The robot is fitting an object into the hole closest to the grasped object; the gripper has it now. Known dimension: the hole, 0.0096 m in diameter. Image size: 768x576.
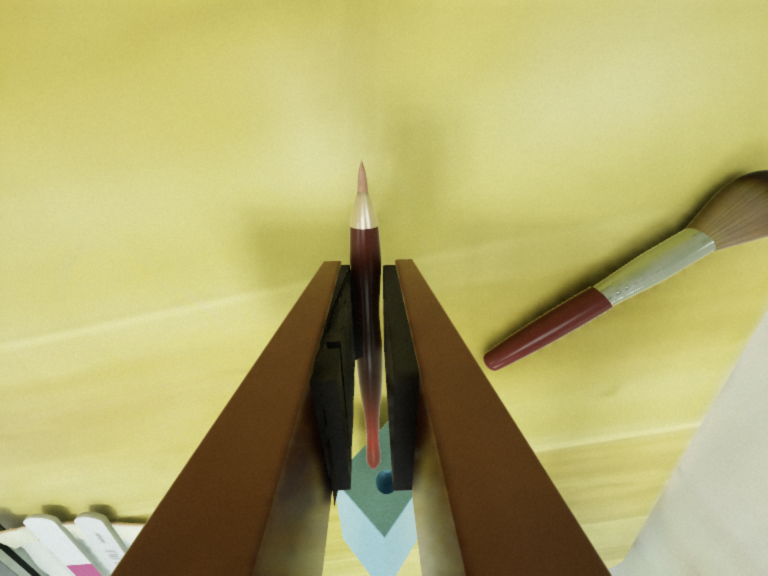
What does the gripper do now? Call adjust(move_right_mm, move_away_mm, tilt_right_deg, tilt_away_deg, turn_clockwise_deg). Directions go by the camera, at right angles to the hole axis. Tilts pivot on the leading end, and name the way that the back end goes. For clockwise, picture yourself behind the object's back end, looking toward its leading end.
adjust(5.2, 4.2, 0, 1, 0)
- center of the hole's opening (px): (386, 481)
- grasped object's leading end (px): (374, 468)
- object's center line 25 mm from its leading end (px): (372, 429)
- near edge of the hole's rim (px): (387, 494)
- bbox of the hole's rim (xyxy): [375, 470, 397, 494]
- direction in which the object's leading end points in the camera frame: [0.01, 0.88, 0.48]
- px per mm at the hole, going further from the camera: 2.5
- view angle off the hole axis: 25.9°
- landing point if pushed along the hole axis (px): (374, 493)
